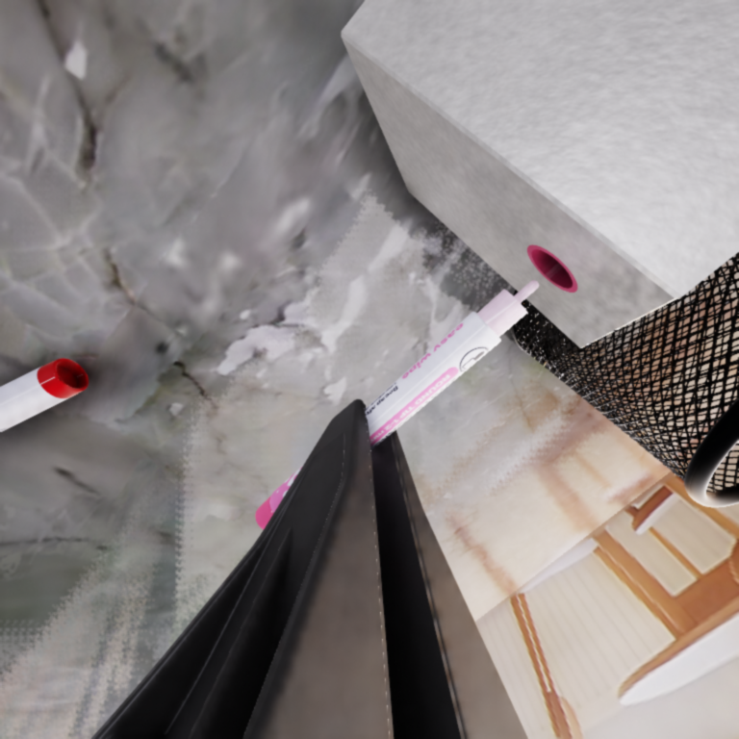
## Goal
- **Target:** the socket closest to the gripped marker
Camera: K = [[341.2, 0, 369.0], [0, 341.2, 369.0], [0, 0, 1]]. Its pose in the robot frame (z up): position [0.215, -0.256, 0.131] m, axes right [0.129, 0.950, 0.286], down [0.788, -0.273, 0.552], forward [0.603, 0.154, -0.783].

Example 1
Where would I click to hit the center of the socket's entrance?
(551, 269)
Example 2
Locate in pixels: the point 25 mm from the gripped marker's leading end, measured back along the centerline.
(454, 354)
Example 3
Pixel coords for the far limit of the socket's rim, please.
(544, 274)
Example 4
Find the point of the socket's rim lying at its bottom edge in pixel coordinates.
(570, 287)
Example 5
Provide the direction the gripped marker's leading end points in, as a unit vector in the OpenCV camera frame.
[0.68, -0.65, -0.32]
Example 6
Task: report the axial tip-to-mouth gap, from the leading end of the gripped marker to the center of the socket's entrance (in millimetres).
3
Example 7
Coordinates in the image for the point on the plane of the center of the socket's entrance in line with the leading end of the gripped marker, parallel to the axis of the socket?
(549, 271)
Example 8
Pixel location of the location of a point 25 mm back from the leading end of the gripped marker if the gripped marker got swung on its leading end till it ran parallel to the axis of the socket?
(454, 356)
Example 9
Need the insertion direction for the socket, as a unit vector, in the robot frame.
[-0.57, 0.82, 0.00]
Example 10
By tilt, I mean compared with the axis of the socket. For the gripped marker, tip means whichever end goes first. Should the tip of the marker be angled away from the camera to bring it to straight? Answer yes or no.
yes
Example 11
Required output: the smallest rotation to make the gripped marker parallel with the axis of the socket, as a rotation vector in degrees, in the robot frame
[-4, -3, -4]
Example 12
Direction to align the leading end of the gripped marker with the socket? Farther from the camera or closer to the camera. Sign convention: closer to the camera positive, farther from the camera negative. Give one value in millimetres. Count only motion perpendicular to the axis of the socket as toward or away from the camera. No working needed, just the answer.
2
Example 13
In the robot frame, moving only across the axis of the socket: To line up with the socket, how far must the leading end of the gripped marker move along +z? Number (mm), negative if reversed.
1
